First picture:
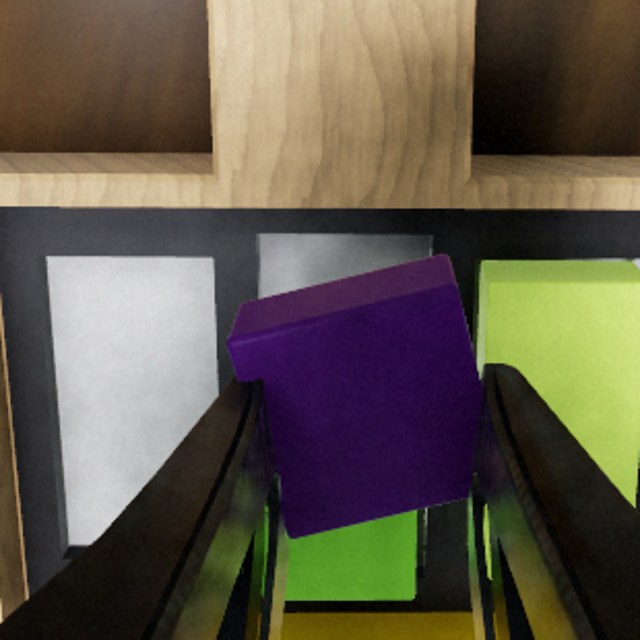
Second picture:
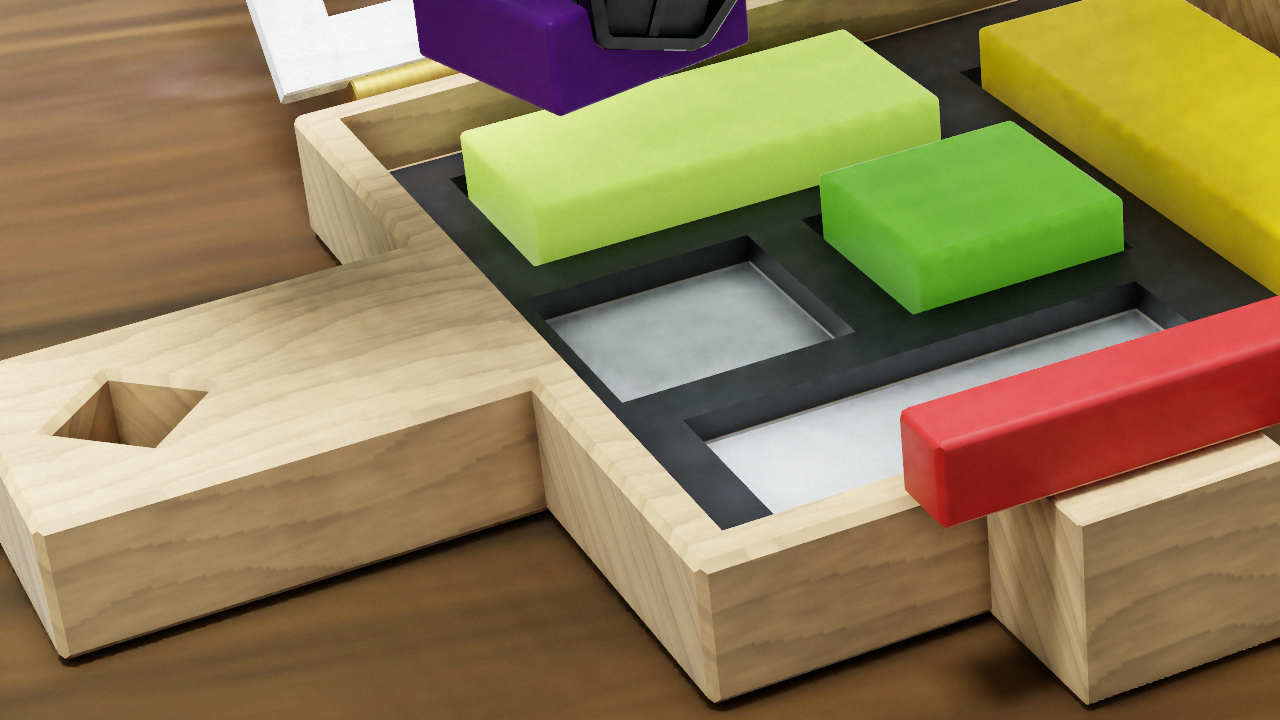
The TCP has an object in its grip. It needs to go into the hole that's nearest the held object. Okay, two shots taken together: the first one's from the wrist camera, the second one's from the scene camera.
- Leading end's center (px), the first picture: (369, 371)
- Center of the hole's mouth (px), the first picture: (344, 316)
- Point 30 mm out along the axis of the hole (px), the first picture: (335, 406)
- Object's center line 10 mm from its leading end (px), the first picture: (369, 413)
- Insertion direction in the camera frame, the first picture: [-0.02, -0.21, 0.98]
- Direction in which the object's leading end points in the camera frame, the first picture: [-0.03, -0.22, 0.98]
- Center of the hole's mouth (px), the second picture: (687, 315)
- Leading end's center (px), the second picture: (583, 50)
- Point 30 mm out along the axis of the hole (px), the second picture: (663, 83)
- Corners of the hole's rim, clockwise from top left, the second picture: (523, 299), (747, 234), (857, 332), (621, 403)
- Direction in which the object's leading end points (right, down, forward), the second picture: [0.09, 0.88, 0.46]
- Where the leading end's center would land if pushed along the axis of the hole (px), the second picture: (614, 316)
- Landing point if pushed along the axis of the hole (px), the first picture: (371, 275)
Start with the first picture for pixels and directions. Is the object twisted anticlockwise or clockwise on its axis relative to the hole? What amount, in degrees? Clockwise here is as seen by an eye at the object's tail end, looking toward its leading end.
15° anticlockwise
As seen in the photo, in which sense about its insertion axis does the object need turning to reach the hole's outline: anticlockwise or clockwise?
clockwise
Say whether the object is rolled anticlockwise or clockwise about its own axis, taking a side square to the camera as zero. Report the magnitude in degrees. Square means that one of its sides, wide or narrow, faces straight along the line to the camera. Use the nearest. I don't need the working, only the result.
14° anticlockwise
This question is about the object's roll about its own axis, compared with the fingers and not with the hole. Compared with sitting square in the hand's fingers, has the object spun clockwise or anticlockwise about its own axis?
Anticlockwise
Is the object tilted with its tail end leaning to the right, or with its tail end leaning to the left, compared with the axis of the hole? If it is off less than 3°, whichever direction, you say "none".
none
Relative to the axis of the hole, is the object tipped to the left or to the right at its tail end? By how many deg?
1° right
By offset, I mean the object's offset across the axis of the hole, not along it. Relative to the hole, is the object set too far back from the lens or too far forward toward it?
Too far forward toward the lens, 8 mm.
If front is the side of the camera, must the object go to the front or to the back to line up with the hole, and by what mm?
To the back, 8 mm.
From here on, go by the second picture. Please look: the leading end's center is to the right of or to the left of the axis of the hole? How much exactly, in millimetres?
9 mm left
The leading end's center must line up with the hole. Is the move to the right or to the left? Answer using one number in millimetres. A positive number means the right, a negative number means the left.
+9
